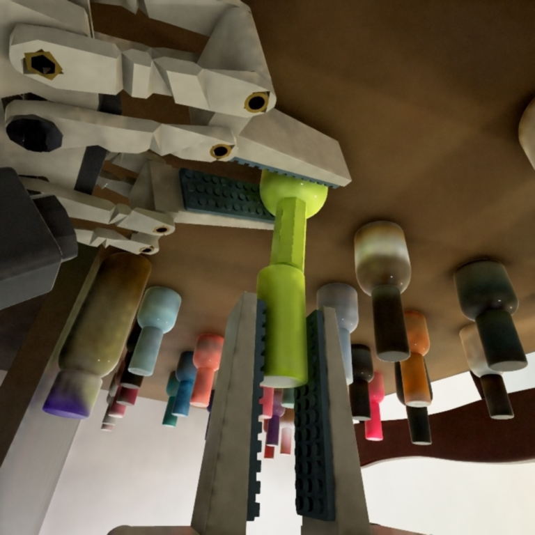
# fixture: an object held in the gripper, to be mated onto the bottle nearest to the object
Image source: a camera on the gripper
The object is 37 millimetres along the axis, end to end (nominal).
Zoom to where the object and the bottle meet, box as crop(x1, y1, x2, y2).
crop(170, 200, 370, 400)
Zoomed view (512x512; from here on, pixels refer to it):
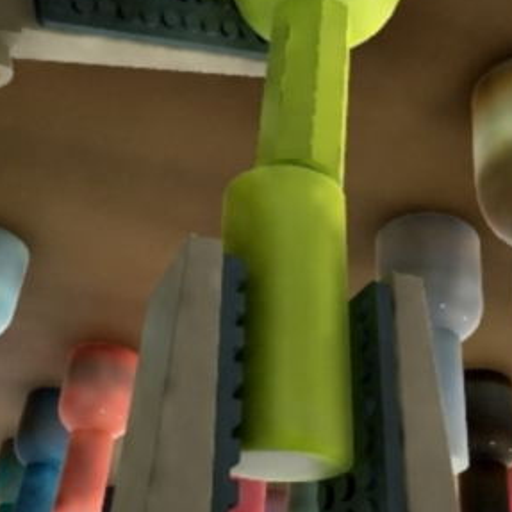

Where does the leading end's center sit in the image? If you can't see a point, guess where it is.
x=284, y=194

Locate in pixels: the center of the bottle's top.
x=298, y=184

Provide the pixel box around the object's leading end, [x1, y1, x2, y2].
[224, 162, 344, 223]

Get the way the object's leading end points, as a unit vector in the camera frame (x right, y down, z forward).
[0.04, -0.85, 0.52]

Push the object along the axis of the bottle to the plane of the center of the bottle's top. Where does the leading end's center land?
x=285, y=176

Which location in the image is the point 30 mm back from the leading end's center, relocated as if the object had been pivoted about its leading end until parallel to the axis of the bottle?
x=266, y=404

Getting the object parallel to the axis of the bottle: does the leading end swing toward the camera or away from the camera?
Away

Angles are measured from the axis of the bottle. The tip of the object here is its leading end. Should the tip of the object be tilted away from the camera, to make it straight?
Yes

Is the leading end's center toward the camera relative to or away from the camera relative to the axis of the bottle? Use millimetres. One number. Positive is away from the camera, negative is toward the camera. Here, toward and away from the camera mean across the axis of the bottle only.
-1.6

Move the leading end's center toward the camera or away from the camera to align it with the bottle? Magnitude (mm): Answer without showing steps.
Away, 1.6 mm

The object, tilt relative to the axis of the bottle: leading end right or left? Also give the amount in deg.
Left, 3.4°
